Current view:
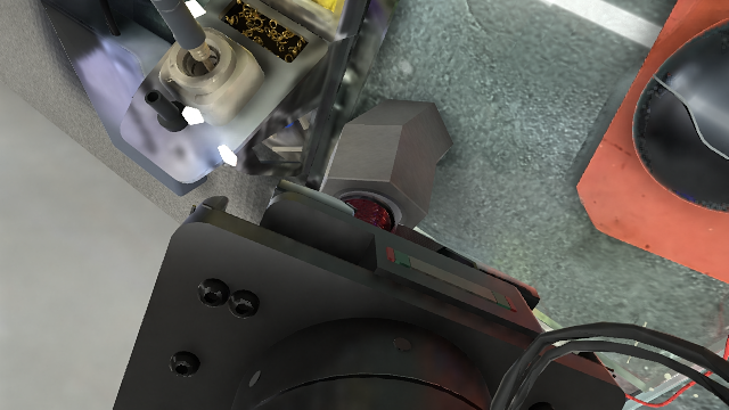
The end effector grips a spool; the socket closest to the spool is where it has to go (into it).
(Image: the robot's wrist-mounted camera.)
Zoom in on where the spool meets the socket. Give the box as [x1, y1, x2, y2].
[270, 130, 410, 270]
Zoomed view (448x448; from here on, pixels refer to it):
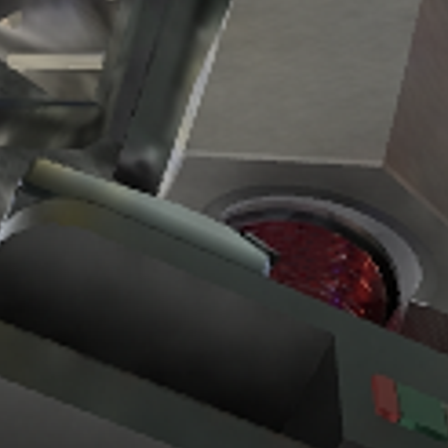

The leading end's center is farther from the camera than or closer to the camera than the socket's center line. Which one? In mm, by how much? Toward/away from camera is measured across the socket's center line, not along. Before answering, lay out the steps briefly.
Leading end at [294, 280], socket at [314, 259]
Gap along the axis ≈ 7.1 mm
Pushed straight in, it lands at [305, 239]
Its miss has a component of 16.6 px closer to the camera
Scale that way ≈ 3.54 px/mm
Offset = 16.6 / 3.54 = 4.7 mm
Answer: Closer, 4.7 mm

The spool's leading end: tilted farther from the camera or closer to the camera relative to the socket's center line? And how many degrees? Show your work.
If it were straight, the spool would be seen about 60° from end-on
It's seen about 47° from end-on
Its tail end leans 60 - 47 = 13° closer to the camera, so its leading end points farther from the camera
Answer: Farther, 13°

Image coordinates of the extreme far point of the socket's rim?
[301, 309]

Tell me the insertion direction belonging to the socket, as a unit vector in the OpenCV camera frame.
[0.22, -0.82, 0.52]

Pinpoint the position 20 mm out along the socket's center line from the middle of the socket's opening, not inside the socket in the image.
[284, 377]

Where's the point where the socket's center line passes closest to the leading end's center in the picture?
[304, 299]

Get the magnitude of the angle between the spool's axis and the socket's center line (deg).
13°
